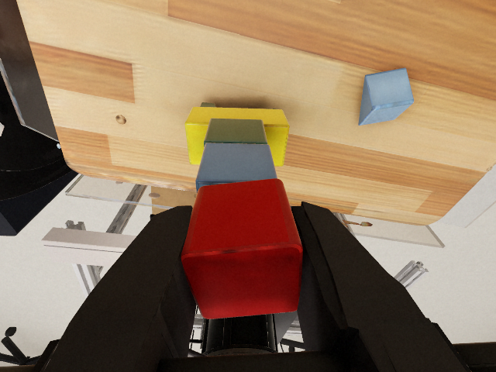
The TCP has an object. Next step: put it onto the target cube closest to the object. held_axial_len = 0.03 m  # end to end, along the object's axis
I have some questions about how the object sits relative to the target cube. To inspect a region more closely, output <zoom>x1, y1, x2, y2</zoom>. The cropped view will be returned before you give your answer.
<zoom>140, 120, 320, 300</zoom>
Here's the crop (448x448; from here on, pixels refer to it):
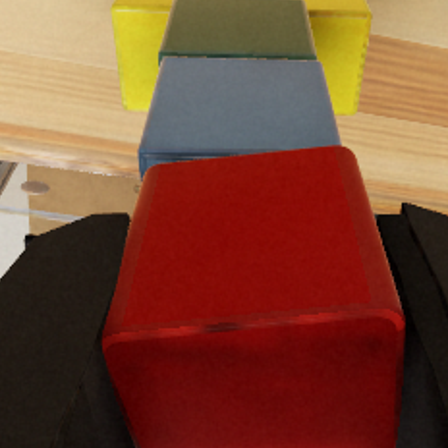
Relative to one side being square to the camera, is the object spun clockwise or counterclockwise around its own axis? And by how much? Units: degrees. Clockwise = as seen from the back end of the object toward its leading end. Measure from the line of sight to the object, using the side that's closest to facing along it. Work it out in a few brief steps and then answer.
Across its leading end, its midline runs from (161, 243) to (357, 224)
Square to the camera, that would run from (159, 237) to (357, 231)
So it's rolled about 5° counterclockwise
=> counterclockwise, 5°
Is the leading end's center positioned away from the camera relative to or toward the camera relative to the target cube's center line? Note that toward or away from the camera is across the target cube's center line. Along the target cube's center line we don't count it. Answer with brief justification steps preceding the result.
Leading end at (258, 234), target cube at (240, 230)
Gap along the axis ≈ 1.6 mm
Pushed straight on, it lands at (258, 226)
Its miss has a component of 3.4 px toward the camera
Scale that way ≈ 4.83 px/mm
Offset = 3.4 / 4.83 = 0.7 mm
=> toward
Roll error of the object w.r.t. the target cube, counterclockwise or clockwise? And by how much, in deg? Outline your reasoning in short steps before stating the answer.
Across its leading end, its midline runs from (161, 243) to (357, 224)
Matched to the target cube, that would run from (159, 233) to (357, 235)
So it's rolled about 8° counterclockwise
=> counterclockwise, 8°
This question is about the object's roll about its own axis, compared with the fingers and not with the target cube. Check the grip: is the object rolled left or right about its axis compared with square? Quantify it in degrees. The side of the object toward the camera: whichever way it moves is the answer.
left, 5°
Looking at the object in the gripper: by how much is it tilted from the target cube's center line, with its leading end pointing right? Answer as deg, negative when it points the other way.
0
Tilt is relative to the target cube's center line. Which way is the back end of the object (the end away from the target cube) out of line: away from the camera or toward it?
Toward it
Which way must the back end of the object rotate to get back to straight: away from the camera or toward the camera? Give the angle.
Away from the camera, 4°
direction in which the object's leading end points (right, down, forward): [-0.03, -0.54, 0.84]
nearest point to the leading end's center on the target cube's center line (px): (240, 237)
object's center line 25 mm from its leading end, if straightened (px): (262, 387)
